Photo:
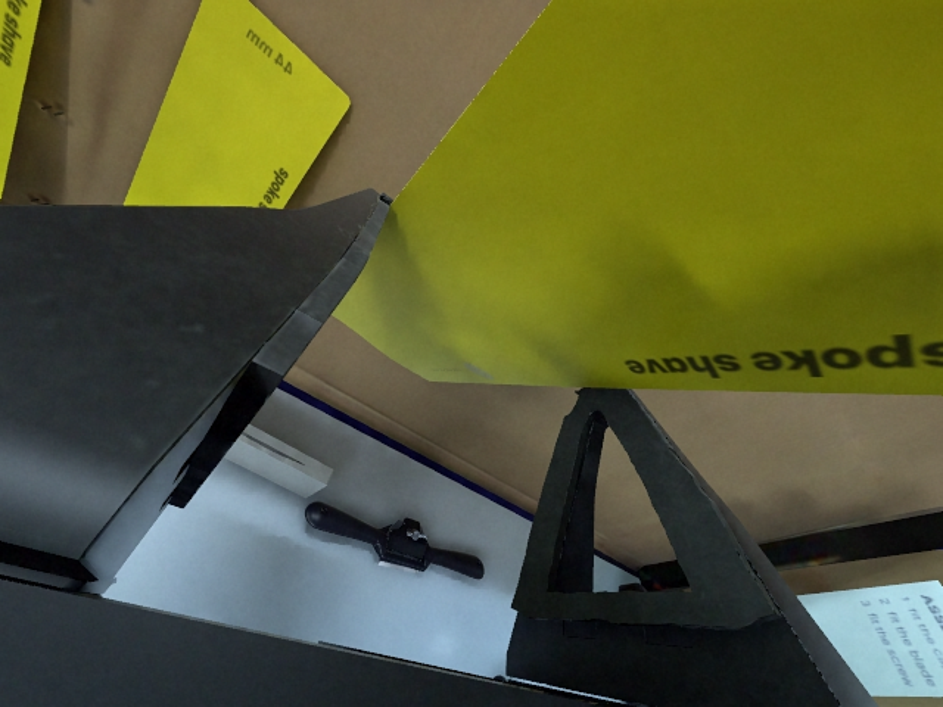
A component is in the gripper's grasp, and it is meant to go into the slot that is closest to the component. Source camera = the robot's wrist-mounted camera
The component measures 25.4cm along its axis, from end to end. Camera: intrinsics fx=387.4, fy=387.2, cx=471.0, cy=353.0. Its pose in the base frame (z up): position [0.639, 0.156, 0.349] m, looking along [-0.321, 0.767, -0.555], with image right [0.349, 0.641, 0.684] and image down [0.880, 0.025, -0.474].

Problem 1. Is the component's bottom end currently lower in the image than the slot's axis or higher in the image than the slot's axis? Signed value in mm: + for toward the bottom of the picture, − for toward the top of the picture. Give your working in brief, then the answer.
Bottom at x=375, y=345, slot at x=261, y=443
Gap along the axis ≈ 159.1 mm
Pushed straight in, it lands at x=262, y=445
Its miss has a component of 1.5 px toward the bottom of the picture
Scale that way ≈ 1.27 px/mm
Offset = 1.5 / 1.27 = 1.2 mm
Final answer: 1.2
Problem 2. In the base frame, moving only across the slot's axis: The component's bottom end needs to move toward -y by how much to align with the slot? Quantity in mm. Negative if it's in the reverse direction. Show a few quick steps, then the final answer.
Move to the right ≈ -1.5 mm, along [0.48, 0.88, 0.00]
Move toward the bottom of the picture ≈ -1.2 mm, along [0.88, -0.48, 0.00]
y: -1.5 × 0.88 + -1.2 × -0.48 = -0.7 mm
Final answer: 0.7
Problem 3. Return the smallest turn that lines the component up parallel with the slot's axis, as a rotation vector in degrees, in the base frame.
[-22, -24, 0]
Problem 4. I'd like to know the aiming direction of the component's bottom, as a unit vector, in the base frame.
[-0.40, 0.36, -0.84]
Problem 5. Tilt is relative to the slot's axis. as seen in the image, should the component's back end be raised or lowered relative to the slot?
it should be raised.
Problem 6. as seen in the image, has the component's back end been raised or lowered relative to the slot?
it's been lowered.
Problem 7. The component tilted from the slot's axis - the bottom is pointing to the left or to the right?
right
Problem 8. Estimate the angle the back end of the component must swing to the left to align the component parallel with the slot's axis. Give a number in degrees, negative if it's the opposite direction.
-7
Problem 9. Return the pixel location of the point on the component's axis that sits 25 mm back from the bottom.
x=388, y=342
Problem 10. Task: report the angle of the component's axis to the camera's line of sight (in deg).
16
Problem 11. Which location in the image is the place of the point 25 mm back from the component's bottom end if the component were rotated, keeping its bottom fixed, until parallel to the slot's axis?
x=401, y=321
